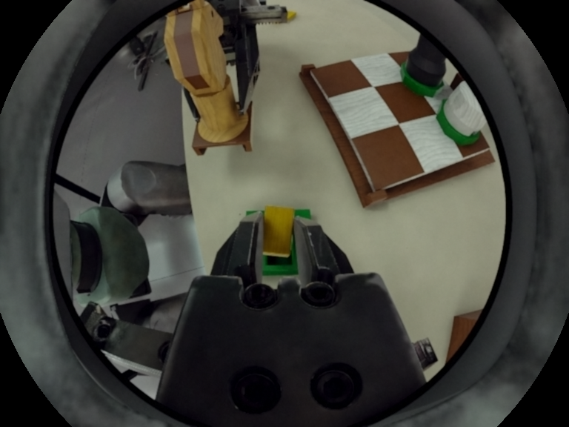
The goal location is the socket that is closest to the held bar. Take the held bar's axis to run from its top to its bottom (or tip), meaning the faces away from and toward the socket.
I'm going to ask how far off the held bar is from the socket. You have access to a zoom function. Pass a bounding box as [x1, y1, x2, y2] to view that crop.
[220, 170, 330, 280]
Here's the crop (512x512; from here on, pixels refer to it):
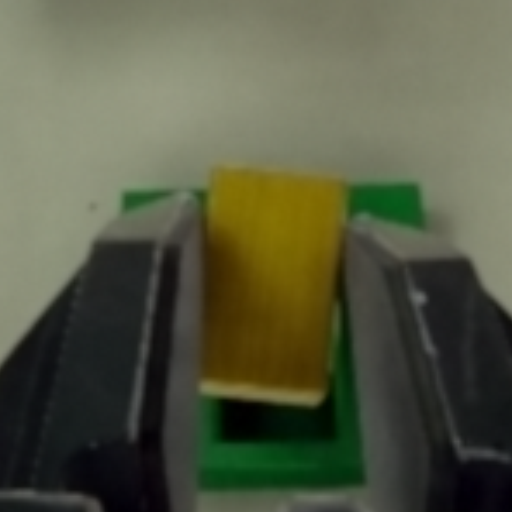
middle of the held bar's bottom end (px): (268, 298)
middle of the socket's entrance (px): (274, 341)
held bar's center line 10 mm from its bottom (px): (268, 283)
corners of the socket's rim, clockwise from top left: (207, 243), (335, 239), (344, 440), (211, 444)
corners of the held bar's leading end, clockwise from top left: (218, 194), (340, 207), (321, 405), (194, 392)
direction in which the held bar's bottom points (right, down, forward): [-0.03, 0.27, 0.96]
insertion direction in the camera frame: [-0.02, 0.26, 0.97]
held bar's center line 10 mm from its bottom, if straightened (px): (267, 284)
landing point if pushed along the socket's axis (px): (269, 307)

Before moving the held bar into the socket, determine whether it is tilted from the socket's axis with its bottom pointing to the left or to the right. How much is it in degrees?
left, 0.9 deg

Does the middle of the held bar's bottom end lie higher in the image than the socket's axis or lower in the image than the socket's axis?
higher

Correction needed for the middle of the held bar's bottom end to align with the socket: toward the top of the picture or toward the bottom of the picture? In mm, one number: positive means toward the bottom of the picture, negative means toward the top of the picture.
4.6

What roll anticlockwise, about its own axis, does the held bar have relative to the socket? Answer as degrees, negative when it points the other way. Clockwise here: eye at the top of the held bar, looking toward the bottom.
-7.6

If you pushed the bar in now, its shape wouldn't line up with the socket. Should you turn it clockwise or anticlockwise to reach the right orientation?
Turn it anticlockwise.
